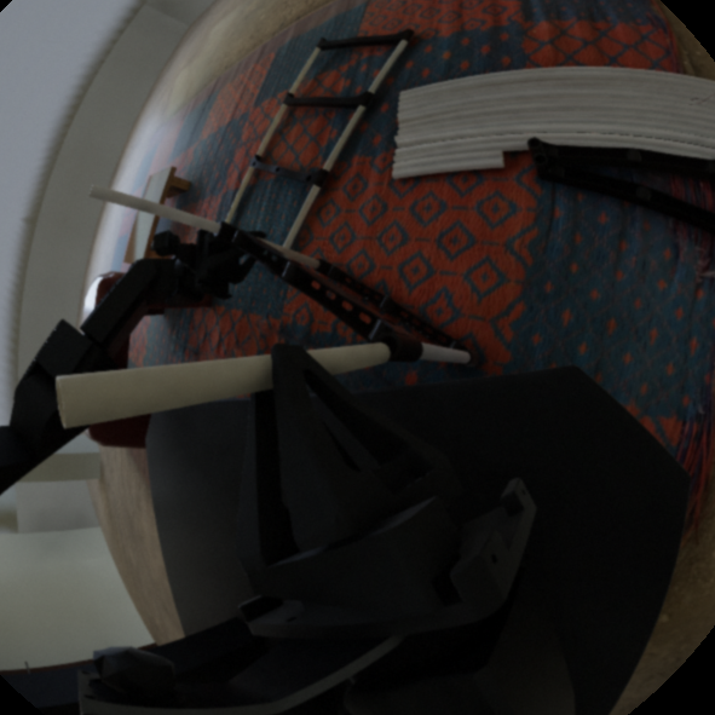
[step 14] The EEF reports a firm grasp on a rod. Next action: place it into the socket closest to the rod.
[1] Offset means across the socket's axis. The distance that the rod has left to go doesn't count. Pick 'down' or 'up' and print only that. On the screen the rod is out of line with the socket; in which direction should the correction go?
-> up
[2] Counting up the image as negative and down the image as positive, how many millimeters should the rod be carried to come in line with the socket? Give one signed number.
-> -5.1 mm
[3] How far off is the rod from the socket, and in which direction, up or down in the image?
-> 5.1 mm down
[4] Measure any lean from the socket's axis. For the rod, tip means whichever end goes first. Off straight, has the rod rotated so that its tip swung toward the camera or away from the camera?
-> Away from the camera
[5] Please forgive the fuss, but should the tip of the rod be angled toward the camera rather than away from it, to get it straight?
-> Yes
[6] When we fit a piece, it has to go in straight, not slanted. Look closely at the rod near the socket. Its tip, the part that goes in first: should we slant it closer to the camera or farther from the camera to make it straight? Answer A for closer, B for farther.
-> A
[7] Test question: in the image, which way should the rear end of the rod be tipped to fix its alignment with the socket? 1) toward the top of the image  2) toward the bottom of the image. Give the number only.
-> 1
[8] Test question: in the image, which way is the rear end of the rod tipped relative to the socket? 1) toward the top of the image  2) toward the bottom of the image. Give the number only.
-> 2
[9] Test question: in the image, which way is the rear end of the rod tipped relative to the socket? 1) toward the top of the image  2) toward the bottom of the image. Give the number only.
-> 2
